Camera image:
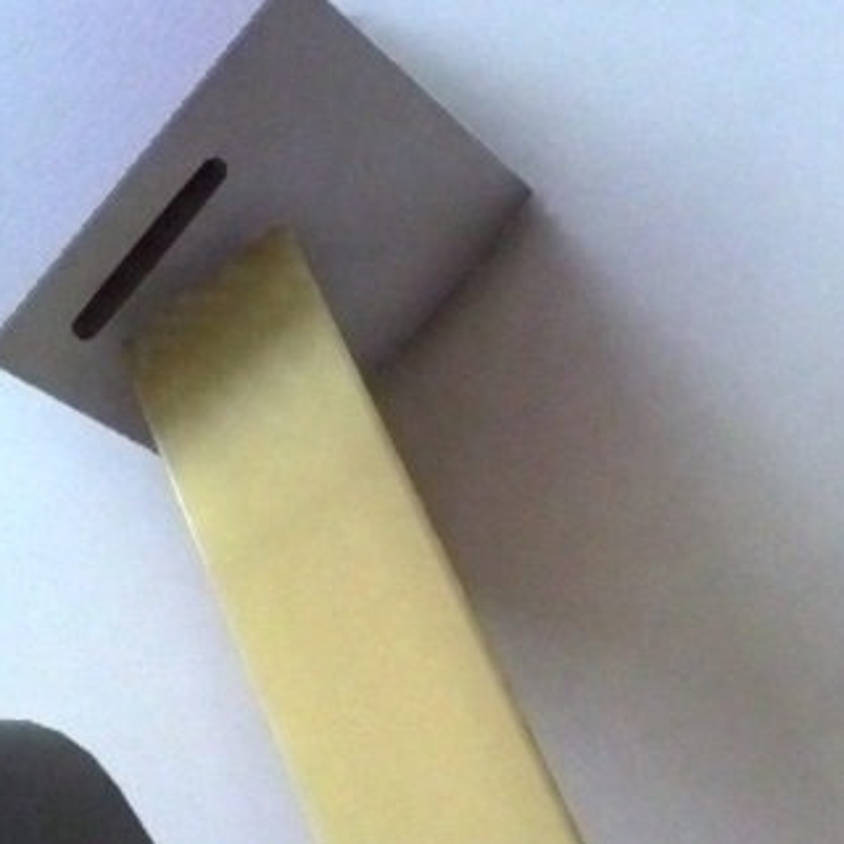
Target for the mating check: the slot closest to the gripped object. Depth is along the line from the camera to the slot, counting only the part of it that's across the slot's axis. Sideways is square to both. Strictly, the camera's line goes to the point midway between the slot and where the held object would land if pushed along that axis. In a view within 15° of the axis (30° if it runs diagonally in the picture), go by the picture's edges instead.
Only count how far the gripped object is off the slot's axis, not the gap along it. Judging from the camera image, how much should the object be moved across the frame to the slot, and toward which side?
1.6 mm toward the left

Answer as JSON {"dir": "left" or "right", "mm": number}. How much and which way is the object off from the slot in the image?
{"dir": "right", "mm": 1.6}

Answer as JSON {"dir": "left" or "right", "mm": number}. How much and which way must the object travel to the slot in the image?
{"dir": "left", "mm": 1.6}

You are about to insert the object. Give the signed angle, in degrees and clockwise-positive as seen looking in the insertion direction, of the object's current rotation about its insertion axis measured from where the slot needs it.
+5.2°

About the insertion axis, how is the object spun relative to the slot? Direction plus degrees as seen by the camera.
CW 5.2°

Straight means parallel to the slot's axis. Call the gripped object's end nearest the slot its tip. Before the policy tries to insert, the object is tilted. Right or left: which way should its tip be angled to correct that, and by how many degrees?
Left, 13.2 degrees

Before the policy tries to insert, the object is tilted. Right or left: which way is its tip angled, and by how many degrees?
Right, 13.2 degrees

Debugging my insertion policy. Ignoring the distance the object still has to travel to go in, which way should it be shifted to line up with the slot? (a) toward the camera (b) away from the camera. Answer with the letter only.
a
